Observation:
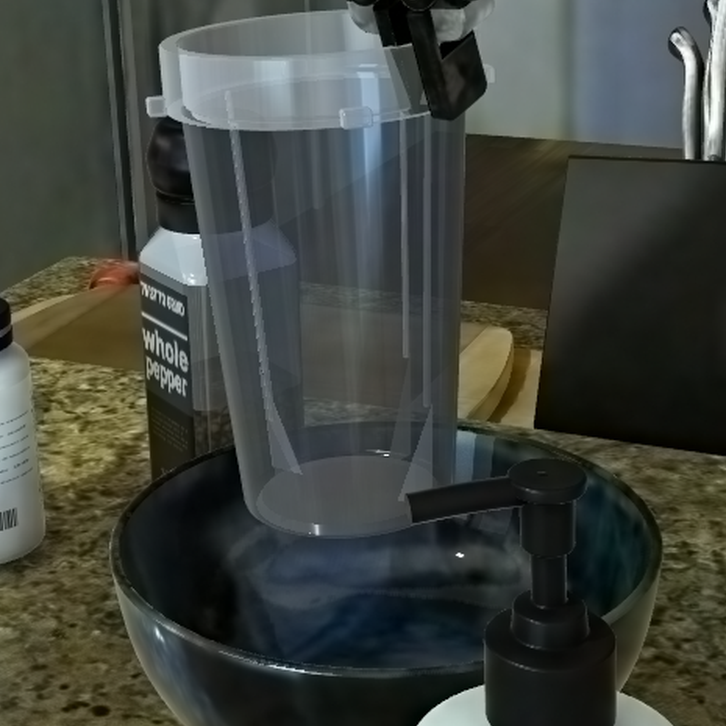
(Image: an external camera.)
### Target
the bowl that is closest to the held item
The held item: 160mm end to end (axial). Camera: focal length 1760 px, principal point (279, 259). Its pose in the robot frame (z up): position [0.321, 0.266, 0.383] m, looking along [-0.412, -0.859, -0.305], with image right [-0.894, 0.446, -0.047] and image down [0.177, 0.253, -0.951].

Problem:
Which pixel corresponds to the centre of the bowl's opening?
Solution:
(381, 529)
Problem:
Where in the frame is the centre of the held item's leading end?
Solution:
(349, 496)
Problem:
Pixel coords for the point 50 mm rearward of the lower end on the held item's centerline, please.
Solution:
(340, 358)
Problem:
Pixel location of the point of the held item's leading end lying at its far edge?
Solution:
(349, 457)
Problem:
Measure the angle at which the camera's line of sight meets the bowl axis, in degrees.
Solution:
63°
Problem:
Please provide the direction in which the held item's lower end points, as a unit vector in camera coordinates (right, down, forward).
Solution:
[0.07, 0.96, 0.26]
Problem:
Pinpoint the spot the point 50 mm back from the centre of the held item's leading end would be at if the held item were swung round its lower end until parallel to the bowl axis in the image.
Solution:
(344, 360)
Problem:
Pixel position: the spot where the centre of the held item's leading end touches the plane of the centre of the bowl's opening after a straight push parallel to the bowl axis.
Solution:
(350, 506)
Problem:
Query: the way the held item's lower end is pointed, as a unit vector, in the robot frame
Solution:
[0.00, 0.05, -1.00]
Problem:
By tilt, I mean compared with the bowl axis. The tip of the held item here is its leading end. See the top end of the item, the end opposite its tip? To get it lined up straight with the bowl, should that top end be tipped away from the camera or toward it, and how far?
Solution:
Toward the camera, 2 degrees.
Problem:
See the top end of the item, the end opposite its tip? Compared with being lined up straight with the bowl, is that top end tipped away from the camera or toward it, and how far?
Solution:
Away from the camera, 2 degrees.
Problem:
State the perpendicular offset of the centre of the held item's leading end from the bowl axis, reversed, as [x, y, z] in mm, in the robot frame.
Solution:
[-0.4, 20.8, 0.0]
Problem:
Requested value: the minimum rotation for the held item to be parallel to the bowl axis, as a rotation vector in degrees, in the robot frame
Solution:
[-3, 0, 0]
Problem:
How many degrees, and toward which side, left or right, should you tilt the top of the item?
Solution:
2 degrees, right
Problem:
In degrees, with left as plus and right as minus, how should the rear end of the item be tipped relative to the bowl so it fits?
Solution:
-2°
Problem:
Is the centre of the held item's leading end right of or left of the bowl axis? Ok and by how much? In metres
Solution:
left, 0.0102 m
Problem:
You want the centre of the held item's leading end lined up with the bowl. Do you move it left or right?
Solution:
right
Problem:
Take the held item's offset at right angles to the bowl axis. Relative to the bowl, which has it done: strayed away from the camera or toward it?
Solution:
away
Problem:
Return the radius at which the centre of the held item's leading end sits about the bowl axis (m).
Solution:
0.0208 m
